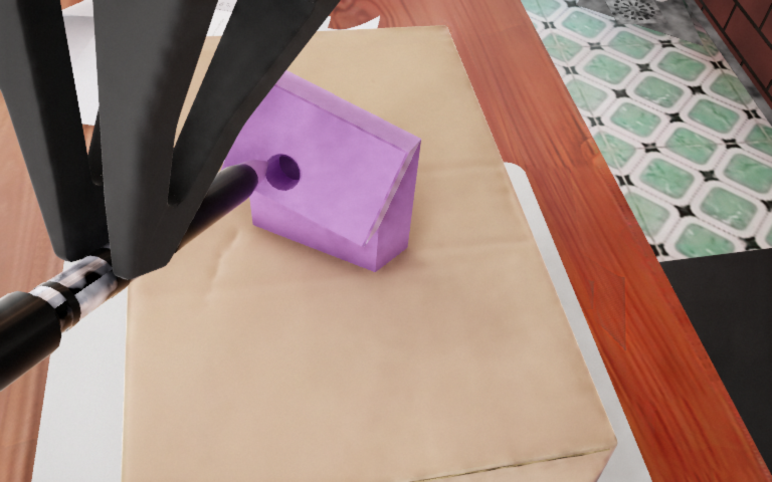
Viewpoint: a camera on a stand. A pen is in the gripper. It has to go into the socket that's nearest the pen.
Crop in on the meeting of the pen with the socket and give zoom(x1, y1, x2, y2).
zoom(210, 110, 320, 220)
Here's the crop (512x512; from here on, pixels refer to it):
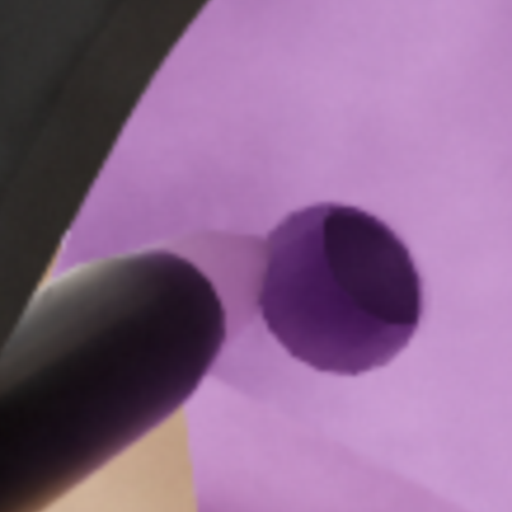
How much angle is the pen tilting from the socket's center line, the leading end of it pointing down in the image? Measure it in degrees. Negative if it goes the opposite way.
-3
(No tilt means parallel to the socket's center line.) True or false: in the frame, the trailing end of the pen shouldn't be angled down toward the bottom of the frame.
True
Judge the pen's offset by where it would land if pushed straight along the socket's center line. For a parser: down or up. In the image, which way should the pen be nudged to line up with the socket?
down
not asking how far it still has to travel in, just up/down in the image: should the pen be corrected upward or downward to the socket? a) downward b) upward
a
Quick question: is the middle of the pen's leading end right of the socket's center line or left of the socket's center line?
Left
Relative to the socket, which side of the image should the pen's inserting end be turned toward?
Left
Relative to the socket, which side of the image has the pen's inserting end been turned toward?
Right
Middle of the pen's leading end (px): (273, 239)
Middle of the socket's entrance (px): (337, 289)
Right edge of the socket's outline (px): (422, 295)
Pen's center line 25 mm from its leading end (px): (78, 373)
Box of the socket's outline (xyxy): [255, 202, 420, 375]
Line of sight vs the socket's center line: 26°
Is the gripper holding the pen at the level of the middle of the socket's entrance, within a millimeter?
Yes
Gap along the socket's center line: 0.2 mm
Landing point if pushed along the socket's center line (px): (274, 238)
